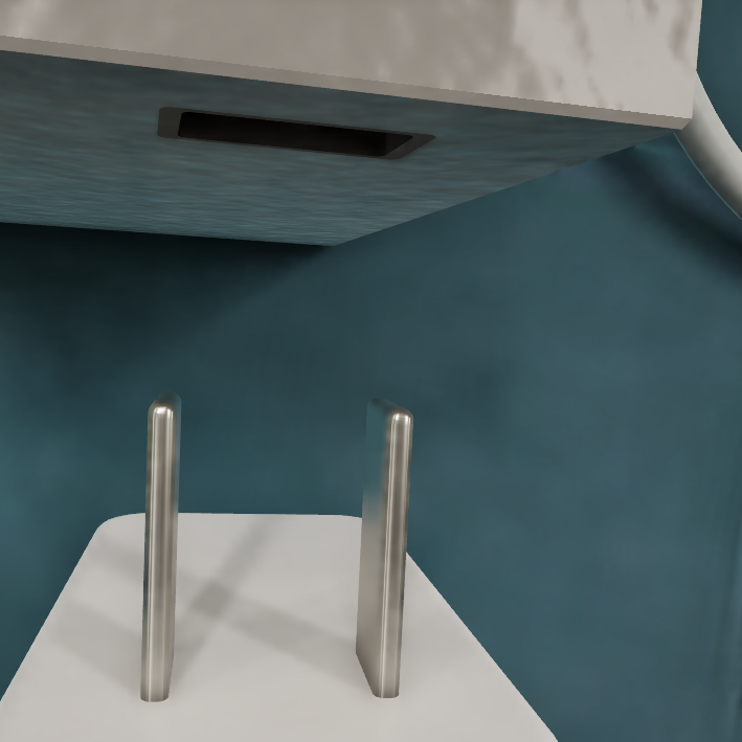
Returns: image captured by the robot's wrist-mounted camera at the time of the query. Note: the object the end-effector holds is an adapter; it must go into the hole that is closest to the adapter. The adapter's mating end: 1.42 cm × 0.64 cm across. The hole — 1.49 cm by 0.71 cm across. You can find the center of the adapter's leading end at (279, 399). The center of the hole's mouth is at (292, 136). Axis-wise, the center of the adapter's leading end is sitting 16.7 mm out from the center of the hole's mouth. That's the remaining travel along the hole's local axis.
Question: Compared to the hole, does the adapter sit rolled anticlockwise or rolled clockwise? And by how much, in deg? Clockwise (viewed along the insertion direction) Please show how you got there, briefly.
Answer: Across its leading end, its midline runs from (152, 396) to (402, 403)
Matched to the hole, that would run from (152, 397) to (398, 402)
So it's rolled about 6° anticlockwise
So: 6° anticlockwise
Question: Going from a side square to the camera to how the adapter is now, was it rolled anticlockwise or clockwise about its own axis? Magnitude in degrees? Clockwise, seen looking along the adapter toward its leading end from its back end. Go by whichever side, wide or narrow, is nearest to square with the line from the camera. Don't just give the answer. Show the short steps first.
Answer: Across its leading end, its midline runs from (152, 396) to (402, 403)
Square to the camera, that would run from (153, 394) to (404, 404)
So it's rolled about 5° clockwise
So: 5° clockwise
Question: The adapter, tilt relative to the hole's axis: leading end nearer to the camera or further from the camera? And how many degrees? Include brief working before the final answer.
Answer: Leading end at (279, 399)
10 mm back along its center line: (272, 572)
If it were straight, that would be at (271, 572)
The difference has a component of 0.1 px nearer to the camera
At about 5.69 px/mm, that's 0.1 / 5.69 = 0.0 mm
Its back end leans asin(0.0 / 10) = 0° that way
So: 0°
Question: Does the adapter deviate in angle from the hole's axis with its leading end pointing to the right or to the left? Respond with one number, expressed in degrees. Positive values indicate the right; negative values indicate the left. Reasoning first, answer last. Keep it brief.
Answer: Leading end at (279, 399)
10 mm back along its center line: (272, 572)
If it were straight, that would be at (271, 572)
The difference has a component of 1.5 px to the right
At about 17.36 px/mm, that's 1.5 / 17.36 = 0.1 mm
Its back end leans asin(0.1 / 10) = 1° that way, so its leading end points to the left
So: -1
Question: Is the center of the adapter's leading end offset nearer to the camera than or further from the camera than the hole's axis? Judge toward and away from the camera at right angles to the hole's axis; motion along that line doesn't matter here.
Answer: nearer
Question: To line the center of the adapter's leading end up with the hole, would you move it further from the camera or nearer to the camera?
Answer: further
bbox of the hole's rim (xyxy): [176, 110, 416, 157]
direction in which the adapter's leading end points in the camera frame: [0.04, -1.00, -0.07]
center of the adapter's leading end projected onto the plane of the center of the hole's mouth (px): (294, 97)
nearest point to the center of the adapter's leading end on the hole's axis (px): (279, 385)
